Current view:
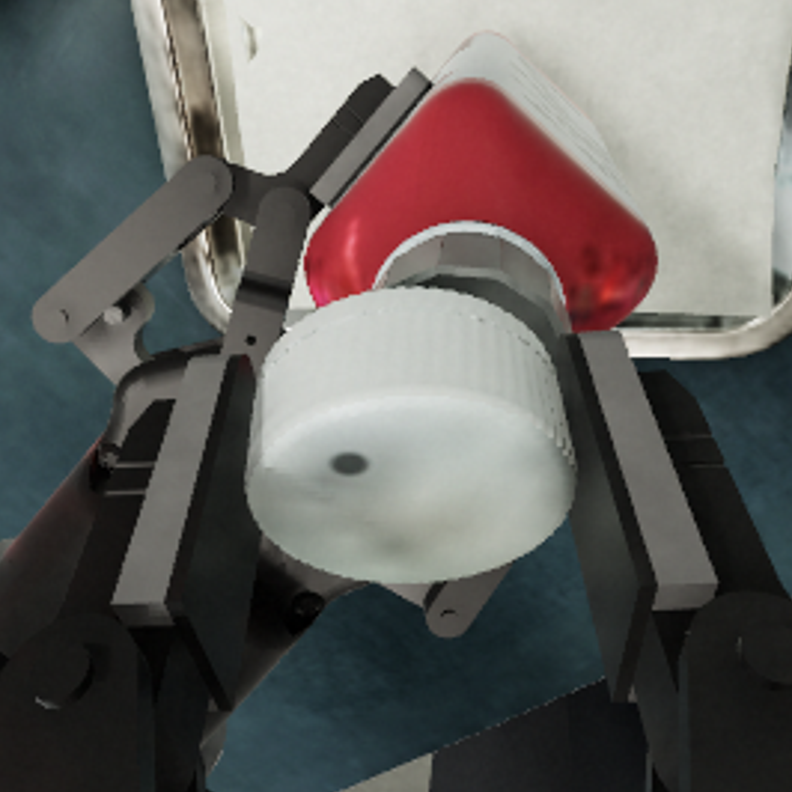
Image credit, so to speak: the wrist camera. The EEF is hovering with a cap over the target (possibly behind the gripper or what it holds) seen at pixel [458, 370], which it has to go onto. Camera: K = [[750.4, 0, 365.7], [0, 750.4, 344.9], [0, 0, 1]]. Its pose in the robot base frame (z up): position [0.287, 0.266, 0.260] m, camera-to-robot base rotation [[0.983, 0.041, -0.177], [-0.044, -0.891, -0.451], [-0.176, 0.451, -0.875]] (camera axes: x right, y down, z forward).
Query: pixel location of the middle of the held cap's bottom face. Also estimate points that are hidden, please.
(405, 398)
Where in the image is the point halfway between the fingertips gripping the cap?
(406, 421)
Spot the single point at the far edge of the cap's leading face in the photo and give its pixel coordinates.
(383, 484)
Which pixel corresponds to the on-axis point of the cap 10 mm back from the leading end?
(408, 456)
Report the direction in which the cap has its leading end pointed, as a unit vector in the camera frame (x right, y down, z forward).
[0.00, -0.70, 0.72]
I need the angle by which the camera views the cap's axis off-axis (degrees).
48
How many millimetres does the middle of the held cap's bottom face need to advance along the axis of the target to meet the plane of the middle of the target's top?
13.8 mm
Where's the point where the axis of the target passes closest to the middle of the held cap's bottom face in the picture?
(451, 418)
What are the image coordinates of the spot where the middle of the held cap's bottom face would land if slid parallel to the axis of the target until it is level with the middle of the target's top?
(417, 352)
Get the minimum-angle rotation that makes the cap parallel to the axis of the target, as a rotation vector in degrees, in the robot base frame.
[-18, -9, 0]
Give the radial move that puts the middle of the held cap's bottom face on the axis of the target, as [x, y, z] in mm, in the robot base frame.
[6.4, -2.9, 0.0]
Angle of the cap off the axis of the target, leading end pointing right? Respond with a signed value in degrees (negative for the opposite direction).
-12
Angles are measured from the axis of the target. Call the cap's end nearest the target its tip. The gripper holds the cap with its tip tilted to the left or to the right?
The tip is tilted to the left.
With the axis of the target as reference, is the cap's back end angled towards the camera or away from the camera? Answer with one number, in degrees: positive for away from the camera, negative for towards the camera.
16
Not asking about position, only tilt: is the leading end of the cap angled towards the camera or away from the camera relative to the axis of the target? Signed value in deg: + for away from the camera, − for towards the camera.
-16
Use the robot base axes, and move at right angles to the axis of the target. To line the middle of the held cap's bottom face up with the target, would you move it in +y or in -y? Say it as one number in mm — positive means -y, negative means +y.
2.9
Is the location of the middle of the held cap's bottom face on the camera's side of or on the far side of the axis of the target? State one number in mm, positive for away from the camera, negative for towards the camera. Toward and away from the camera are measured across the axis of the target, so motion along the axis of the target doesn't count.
-1.8
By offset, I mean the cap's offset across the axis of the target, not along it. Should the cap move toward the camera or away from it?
away
